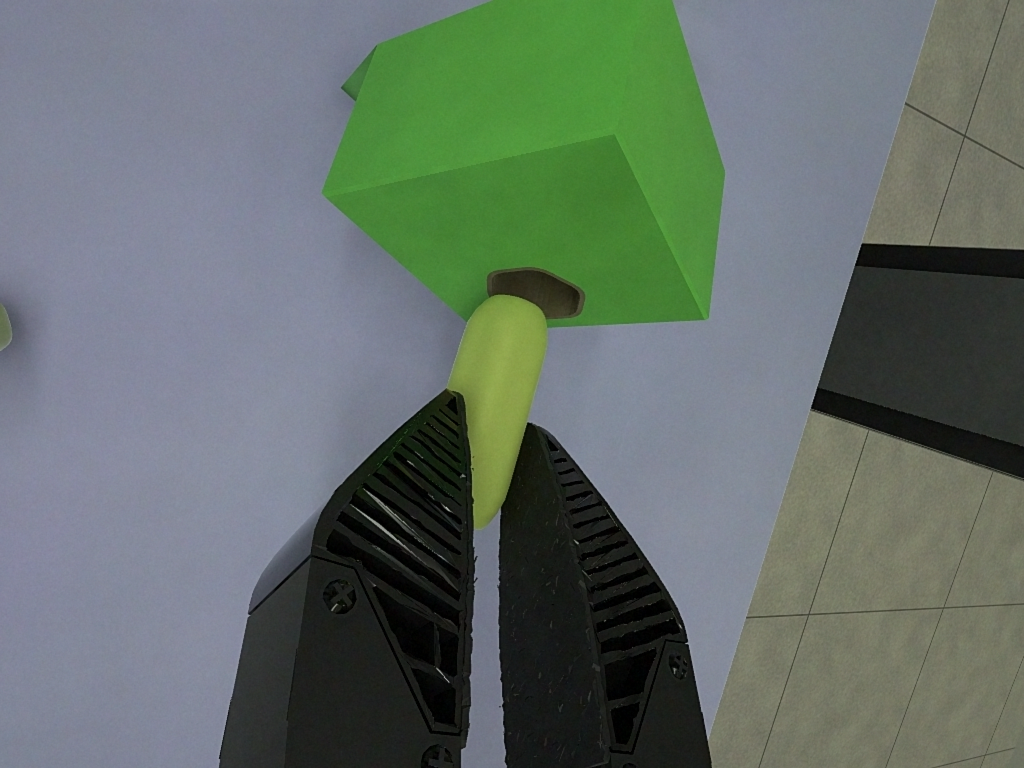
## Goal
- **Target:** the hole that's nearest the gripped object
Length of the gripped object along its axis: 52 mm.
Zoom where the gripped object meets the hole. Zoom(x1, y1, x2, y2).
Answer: zoom(330, 160, 650, 480)
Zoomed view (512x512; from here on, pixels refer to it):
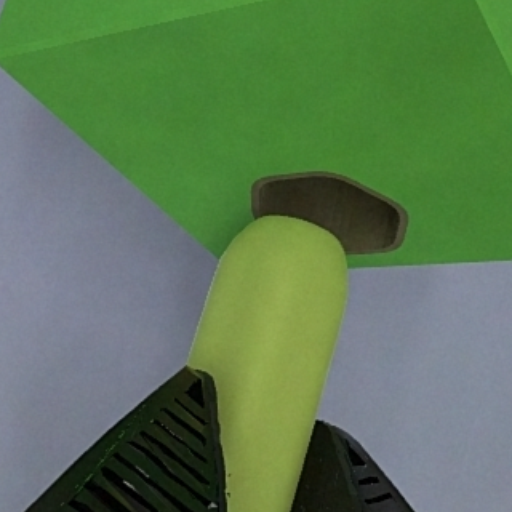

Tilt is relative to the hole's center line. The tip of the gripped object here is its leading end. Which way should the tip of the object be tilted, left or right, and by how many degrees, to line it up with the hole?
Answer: Left, 3 degrees

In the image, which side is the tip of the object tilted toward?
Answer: Right

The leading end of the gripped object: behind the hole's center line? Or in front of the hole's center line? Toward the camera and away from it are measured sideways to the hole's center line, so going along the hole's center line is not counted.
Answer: in front

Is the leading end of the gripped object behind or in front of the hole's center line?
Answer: in front

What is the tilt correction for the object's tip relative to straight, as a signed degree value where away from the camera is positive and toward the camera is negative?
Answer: +6°

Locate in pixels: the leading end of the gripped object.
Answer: x=298, y=234

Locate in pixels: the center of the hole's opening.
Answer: x=328, y=216

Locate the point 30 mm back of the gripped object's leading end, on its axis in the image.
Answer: x=241, y=425

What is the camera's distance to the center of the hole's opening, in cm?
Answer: 15.3 cm

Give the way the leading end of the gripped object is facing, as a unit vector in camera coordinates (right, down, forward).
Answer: [0.27, -0.93, 0.24]

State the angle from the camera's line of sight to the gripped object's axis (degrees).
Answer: 69°

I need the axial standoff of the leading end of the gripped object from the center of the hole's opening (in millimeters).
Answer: 5.2 mm

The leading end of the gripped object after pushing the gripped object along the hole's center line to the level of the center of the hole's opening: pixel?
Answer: x=305, y=203

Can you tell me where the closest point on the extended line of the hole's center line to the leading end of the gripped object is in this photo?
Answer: x=321, y=246

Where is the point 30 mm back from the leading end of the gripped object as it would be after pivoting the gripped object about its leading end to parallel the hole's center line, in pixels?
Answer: x=254, y=423
